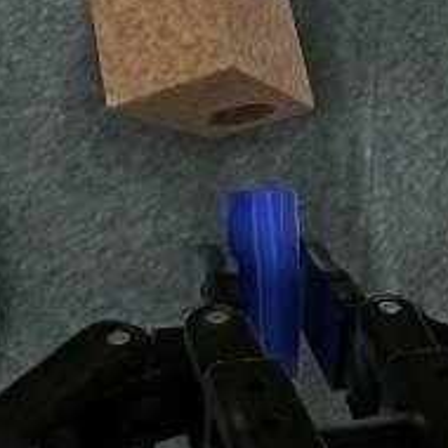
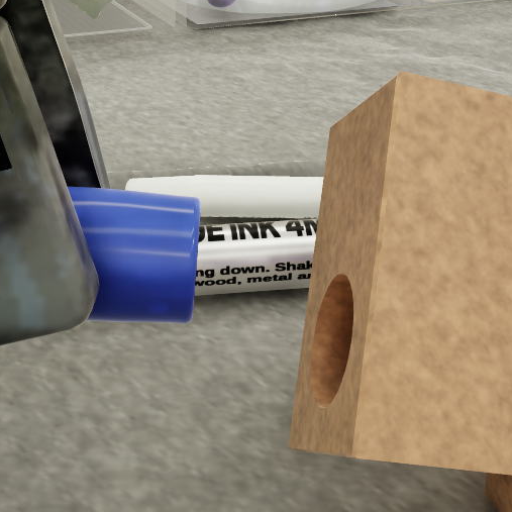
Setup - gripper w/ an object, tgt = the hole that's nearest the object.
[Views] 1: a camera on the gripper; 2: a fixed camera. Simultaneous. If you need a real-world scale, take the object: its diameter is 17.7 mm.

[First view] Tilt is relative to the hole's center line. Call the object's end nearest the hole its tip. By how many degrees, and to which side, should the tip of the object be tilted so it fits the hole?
7.8° to the left
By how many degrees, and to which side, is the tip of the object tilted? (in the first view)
7.8° to the right
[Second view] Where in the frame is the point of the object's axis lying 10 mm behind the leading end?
[121, 255]
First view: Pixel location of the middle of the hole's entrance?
[239, 115]
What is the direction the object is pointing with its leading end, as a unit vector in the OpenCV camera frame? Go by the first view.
[-0.05, -1.00, -0.02]
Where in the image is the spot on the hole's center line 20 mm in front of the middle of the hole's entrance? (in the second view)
[194, 320]
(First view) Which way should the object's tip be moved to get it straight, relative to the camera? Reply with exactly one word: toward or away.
away
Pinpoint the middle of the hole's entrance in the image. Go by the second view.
[331, 340]
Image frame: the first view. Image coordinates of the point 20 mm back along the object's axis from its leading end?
[264, 271]
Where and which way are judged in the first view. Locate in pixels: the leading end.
[260, 190]
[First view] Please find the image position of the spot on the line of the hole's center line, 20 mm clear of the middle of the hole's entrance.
[253, 189]
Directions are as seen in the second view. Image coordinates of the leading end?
[197, 260]
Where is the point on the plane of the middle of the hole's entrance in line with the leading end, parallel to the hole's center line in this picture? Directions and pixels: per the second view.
[347, 284]
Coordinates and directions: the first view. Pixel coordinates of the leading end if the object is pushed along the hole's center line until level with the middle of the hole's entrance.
[243, 105]
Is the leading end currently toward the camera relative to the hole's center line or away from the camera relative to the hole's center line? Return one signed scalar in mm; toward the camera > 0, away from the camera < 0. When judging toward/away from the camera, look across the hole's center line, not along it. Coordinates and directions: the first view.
+9
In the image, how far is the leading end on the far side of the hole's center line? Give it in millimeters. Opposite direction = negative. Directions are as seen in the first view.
-9
